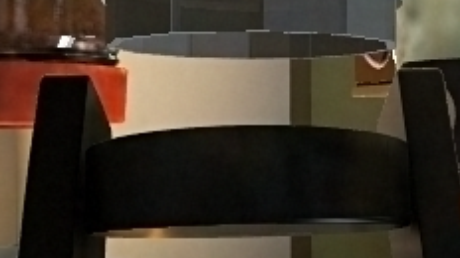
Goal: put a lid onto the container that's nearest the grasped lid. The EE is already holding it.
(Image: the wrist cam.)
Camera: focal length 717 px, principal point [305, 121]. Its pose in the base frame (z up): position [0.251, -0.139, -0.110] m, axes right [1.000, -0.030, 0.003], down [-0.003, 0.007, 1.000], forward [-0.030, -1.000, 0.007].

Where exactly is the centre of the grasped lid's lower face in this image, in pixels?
[250, 152]
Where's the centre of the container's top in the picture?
[253, 47]
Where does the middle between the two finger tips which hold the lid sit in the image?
[247, 88]
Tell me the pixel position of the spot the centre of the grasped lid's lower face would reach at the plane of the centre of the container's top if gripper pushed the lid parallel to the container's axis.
[250, 50]
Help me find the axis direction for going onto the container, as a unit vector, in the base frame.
[0.00, 0.00, -1.00]
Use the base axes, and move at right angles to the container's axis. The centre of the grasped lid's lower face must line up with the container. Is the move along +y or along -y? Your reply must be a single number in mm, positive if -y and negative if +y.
-4
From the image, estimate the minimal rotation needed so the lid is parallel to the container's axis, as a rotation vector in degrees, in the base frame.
[11, -2, 0]
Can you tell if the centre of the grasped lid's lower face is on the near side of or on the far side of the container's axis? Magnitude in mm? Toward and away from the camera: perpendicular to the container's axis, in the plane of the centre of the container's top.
Can't tell exactly from this view: probably between 3 mm to the near side and 11 mm to the far side. I'd look again from closer, or from another side.
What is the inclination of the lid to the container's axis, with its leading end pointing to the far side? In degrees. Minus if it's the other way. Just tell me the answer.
11
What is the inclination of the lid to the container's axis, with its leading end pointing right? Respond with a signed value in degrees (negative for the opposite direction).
-1
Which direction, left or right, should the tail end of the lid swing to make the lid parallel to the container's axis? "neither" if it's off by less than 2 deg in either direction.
neither
